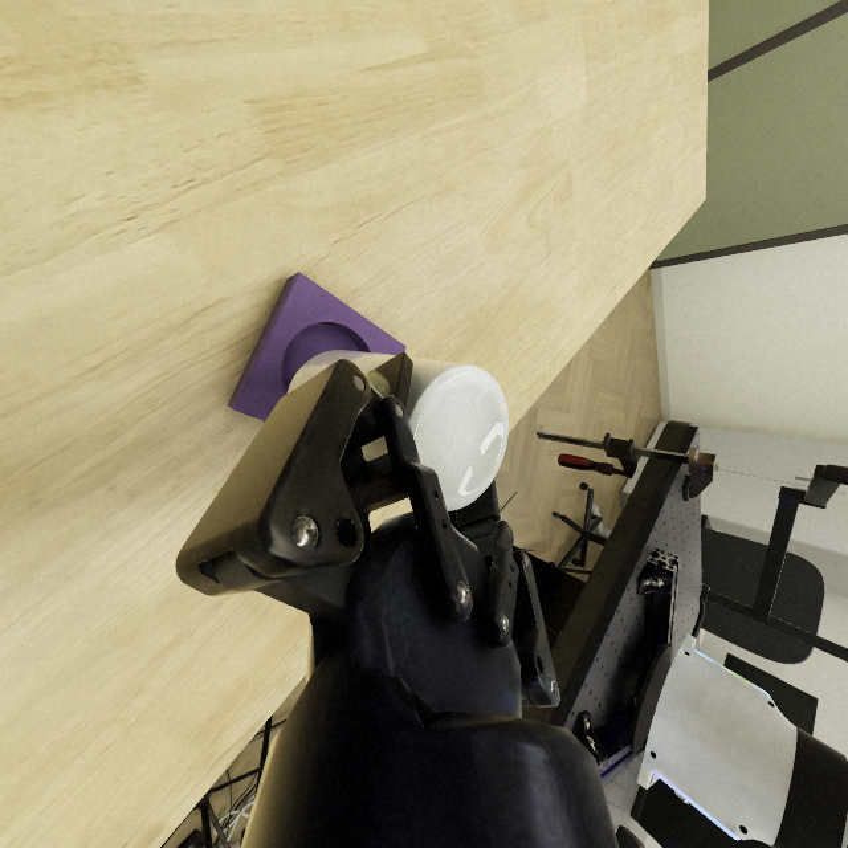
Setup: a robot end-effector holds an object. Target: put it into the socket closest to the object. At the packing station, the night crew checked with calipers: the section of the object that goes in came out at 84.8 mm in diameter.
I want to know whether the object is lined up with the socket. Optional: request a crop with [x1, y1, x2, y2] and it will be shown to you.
[230, 240, 570, 580]
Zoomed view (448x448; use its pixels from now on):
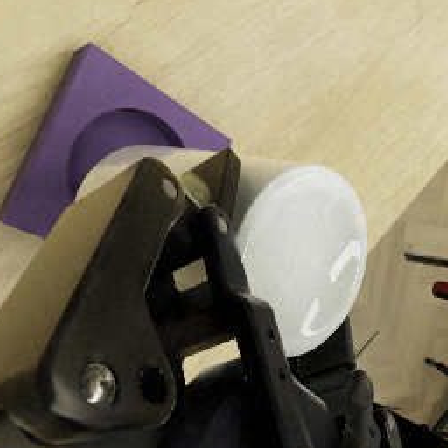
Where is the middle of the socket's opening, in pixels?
[134, 175]
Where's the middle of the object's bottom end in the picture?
[147, 220]
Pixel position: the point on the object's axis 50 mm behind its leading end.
[193, 232]
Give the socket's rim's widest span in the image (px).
131 px
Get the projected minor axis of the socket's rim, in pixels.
123 px
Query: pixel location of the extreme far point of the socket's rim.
[189, 187]
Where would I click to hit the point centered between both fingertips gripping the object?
[273, 226]
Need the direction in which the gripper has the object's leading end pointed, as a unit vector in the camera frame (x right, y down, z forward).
[-0.64, -0.16, 0.75]
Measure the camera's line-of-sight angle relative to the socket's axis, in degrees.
24°
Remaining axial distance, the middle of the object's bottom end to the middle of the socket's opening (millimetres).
Unclear at this size: probably 24 to 55 mm. A closer look would help.
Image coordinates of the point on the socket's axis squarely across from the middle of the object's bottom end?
[168, 178]
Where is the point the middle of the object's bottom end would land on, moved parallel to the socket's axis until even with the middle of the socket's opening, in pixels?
[115, 211]
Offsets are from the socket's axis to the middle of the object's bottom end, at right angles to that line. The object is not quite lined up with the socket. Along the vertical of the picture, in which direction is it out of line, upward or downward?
Downward
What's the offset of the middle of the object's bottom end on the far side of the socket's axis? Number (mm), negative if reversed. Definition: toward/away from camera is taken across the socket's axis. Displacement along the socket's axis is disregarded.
-8
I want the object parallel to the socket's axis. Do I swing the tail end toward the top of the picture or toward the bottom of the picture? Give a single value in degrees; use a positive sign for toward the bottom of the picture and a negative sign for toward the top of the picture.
0
